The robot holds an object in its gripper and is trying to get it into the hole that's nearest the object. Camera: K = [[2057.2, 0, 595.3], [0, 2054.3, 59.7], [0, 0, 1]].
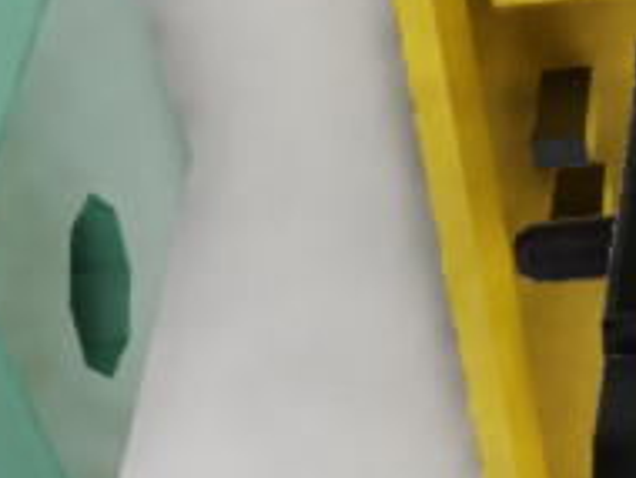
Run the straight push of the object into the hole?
Not yet. Shift the object 2.4 mm away from the viewer. Then guide it straight in.

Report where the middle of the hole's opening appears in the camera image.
(101, 285)

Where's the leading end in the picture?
(515, 255)

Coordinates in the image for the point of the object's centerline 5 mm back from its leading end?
(566, 250)

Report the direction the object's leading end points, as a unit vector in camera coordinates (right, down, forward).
[-0.99, 0.11, 0.09]

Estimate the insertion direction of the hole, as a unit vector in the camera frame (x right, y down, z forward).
[-0.99, 0.09, 0.09]

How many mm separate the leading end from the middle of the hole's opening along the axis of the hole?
42.6 mm

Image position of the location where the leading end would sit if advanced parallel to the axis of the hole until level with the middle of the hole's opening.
(93, 289)

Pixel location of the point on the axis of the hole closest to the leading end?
(519, 251)
